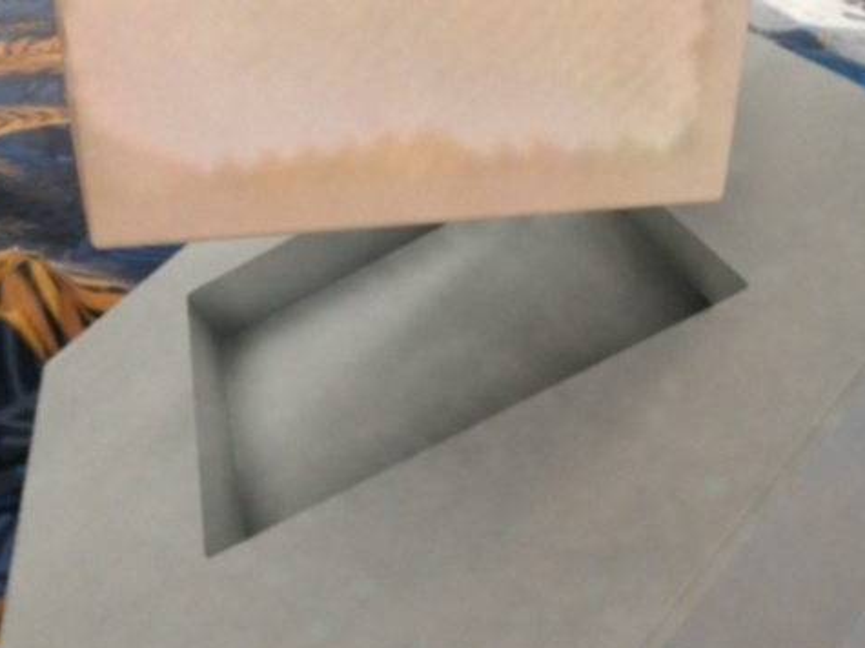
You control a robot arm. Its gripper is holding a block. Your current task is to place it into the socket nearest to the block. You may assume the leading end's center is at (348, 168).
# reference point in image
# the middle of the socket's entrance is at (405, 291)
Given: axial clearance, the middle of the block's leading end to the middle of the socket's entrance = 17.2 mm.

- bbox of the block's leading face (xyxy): [73, 124, 725, 252]
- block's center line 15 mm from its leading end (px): (346, 28)
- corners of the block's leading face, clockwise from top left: (73, 144), (486, 124), (725, 202), (91, 252)
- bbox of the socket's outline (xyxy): [186, 100, 751, 560]
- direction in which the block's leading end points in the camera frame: [0.00, 0.90, 0.43]
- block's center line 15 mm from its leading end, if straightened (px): (286, 49)
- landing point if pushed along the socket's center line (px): (408, 284)
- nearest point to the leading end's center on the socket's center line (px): (344, 175)

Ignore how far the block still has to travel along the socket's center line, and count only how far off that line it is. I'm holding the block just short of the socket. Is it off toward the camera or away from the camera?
It's off away from the camera.

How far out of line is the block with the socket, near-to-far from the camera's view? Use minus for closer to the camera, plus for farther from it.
+1.1 mm

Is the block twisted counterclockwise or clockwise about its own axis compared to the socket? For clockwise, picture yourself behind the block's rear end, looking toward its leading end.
counterclockwise

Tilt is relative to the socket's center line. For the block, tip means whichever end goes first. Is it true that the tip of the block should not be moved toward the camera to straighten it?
Yes

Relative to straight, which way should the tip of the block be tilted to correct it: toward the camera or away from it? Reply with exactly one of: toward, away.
away

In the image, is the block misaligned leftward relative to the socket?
No

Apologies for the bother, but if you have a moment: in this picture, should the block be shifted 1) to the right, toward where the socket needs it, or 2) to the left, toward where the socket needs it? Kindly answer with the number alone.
2

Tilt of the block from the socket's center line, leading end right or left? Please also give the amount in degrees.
left, 26.9 deg

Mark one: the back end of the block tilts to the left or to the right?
right
